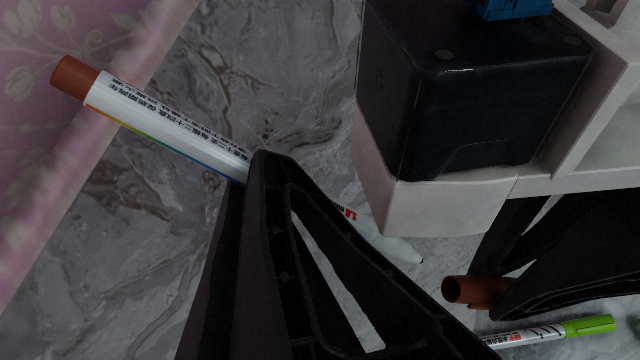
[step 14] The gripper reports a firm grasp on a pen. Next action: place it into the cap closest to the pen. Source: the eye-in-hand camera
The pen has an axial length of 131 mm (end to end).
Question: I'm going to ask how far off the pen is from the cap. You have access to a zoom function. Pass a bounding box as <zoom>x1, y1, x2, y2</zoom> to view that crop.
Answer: <zoom>350, 170, 480, 300</zoom>
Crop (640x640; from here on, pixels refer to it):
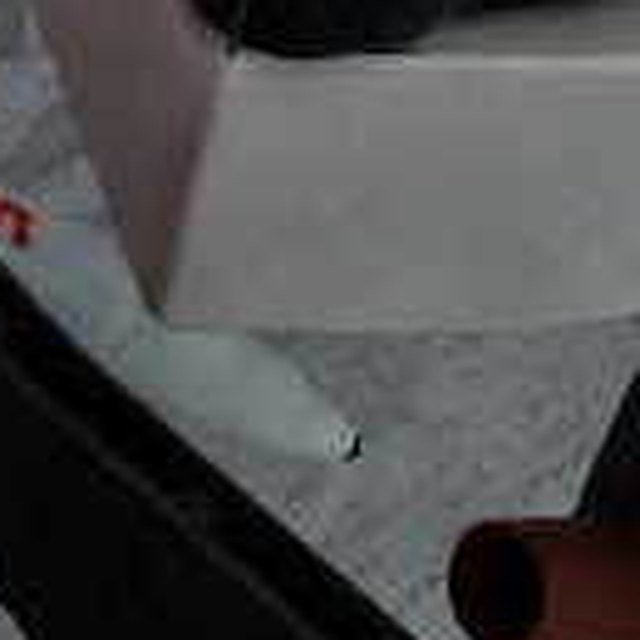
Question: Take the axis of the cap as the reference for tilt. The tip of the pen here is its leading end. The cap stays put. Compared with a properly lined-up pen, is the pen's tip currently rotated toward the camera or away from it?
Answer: The tip is rotated 7° away from the camera.
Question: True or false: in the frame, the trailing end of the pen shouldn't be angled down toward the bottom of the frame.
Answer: False
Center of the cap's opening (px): (494, 585)
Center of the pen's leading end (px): (356, 451)
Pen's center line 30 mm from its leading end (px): (85, 309)
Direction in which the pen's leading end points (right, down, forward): [0.77, 0.44, 0.47]
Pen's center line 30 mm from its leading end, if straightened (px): (38, 429)
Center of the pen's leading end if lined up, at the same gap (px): (343, 581)
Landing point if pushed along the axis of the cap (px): (506, 462)
